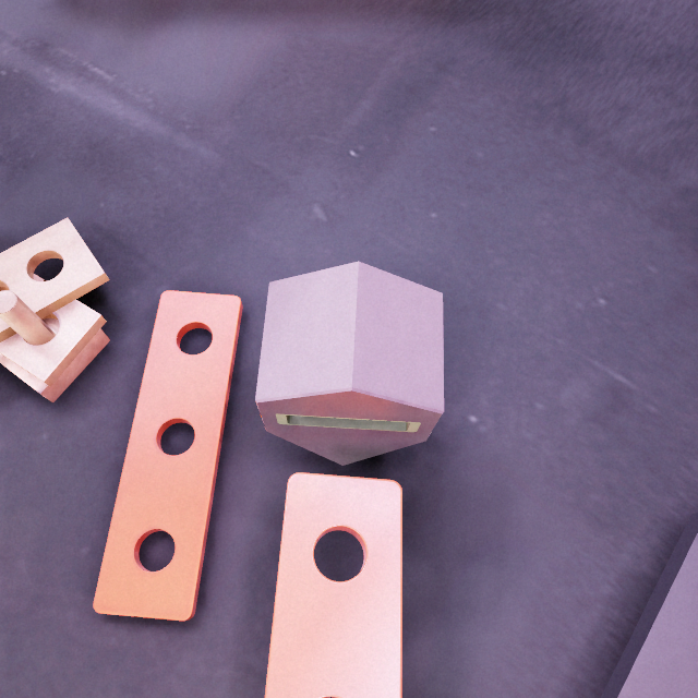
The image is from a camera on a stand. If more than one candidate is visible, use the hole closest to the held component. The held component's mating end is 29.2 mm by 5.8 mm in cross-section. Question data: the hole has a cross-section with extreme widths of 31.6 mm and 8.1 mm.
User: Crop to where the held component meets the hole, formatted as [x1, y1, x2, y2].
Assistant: [150, 318, 530, 698]
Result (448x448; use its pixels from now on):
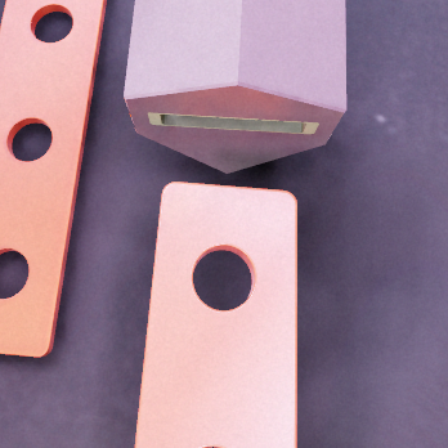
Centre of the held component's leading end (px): [229, 188]
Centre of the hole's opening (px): [233, 123]
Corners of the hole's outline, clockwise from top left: [159, 114], [307, 123], [302, 133], [162, 124]
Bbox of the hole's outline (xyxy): [159, 114, 307, 133]
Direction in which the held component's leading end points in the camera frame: [0.05, -0.89, 0.45]
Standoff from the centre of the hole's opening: 13.3 mm
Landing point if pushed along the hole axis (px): [232, 129]
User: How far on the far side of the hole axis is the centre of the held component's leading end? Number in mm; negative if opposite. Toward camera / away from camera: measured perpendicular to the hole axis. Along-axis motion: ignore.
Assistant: 4.1
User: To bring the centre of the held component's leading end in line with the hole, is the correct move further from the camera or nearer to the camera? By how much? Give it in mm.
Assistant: 4.1 mm nearer
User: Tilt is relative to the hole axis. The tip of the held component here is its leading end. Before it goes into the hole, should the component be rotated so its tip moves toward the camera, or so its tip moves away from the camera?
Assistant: It should be rotated so its tip moves toward the camera.
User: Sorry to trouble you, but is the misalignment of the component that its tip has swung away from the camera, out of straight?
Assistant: Yes
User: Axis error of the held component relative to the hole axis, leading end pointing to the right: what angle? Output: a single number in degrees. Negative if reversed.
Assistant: 0
